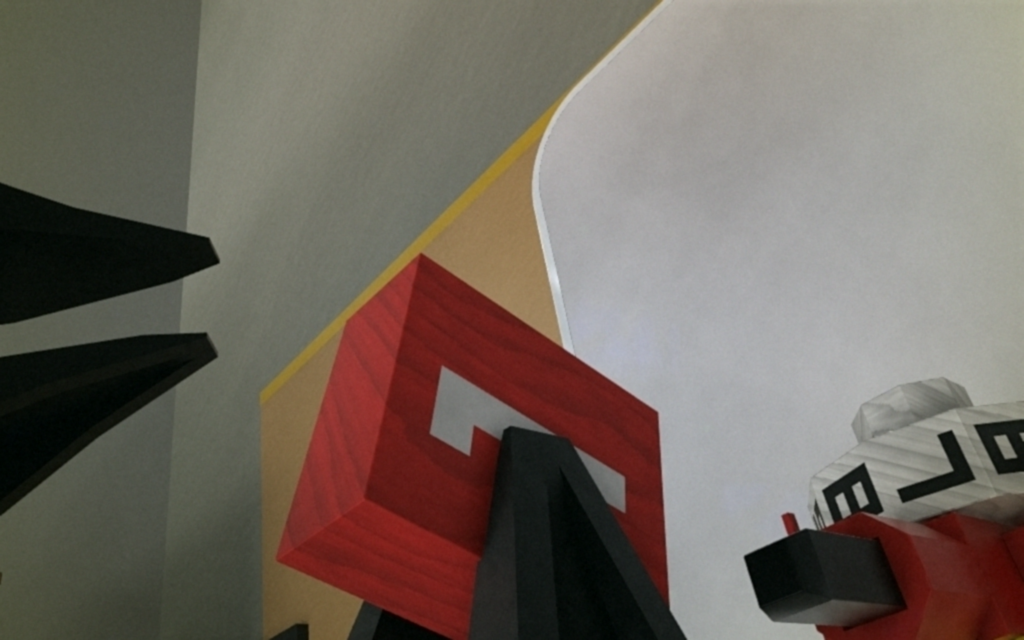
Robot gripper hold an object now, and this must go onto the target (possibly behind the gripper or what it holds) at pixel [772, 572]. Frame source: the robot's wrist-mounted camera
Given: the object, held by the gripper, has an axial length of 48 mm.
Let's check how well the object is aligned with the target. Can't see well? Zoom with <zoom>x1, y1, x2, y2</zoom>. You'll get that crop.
<zoom>370, 140, 870, 640</zoom>
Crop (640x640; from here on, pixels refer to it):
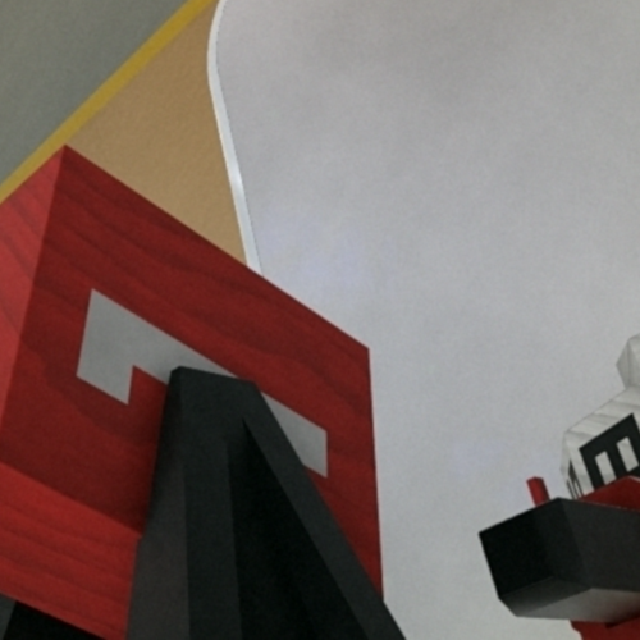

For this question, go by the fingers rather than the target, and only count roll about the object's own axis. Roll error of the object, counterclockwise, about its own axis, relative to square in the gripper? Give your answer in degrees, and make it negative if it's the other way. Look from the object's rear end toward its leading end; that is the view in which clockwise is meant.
+5

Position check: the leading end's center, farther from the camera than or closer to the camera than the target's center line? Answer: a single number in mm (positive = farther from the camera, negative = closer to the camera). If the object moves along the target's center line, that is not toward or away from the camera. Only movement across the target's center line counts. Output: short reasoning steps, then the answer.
Leading end at (318, 515), target at (515, 553)
Gap along the axis ≈ 28.1 mm
Pushed straight on, it lands at (464, 534)
Its miss has a component of 51.9 px farther from the camera
Scale that way ≈ 6.57 px/mm
Offset = 51.9 / 6.57 = 7.9 mm
Answer: +7.9

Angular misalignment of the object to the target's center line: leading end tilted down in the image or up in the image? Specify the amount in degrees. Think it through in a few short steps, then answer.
Leading end at (318, 515)
30 mm back along its center line: (119, 404)
If it were straight, that would be at (113, 489)
The difference has a component of 87.0 px up in the image
At about 9.83 px/mm, that's 87.0 / 9.83 = 8.9 mm
Its rear end leans asin(8.9 / 30) = 17° that way, so its leading end points down in the image
Answer: down, 17°

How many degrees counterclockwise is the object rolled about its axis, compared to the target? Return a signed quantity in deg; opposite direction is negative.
+5

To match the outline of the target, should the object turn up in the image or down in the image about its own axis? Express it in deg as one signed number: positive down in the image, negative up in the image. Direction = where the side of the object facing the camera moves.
+5

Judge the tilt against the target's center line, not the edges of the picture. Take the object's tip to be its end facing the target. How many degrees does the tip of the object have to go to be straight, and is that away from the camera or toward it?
6°, away from the camera

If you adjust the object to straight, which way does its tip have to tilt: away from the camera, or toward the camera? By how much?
Away from the camera, 6 degrees
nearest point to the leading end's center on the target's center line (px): (368, 536)
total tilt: 18°
